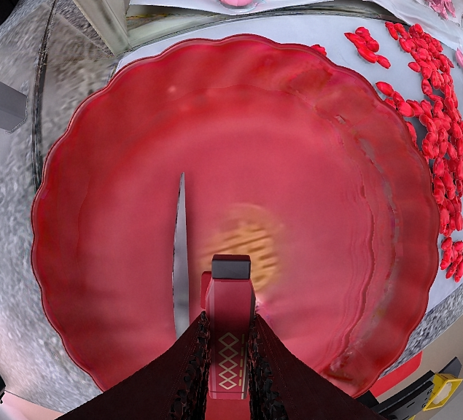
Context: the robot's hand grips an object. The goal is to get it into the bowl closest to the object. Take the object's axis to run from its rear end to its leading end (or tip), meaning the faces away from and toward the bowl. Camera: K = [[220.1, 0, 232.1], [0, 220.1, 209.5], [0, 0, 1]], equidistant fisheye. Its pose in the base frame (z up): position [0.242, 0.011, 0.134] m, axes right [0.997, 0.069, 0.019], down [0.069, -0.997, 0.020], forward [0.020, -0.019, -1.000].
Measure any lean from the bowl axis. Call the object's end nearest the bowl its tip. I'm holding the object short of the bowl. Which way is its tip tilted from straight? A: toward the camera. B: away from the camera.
A
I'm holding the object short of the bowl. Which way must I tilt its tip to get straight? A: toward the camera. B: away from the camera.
B
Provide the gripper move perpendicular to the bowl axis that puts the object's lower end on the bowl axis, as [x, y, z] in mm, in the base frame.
[6.3, 19.9, 0.0]
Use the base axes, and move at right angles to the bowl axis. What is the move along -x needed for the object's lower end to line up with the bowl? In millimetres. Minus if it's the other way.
-6.3
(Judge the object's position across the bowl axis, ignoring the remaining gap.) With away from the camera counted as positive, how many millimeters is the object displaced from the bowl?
18.7 mm
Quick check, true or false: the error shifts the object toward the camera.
False
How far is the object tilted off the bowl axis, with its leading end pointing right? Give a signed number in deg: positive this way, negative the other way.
2
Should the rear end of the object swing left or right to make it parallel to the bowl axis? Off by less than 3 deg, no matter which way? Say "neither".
neither
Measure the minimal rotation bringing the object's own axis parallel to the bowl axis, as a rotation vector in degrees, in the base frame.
[-5, 1, 0]
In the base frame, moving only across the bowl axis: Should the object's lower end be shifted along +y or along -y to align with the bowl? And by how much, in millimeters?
19.9 mm +y
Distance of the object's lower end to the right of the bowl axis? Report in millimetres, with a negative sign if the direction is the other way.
-9.4
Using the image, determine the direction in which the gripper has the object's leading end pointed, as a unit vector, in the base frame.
[0.02, 0.08, -1.00]
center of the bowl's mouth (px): (246, 287)
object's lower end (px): (229, 335)
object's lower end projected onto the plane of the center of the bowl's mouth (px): (229, 324)
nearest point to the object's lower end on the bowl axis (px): (248, 295)
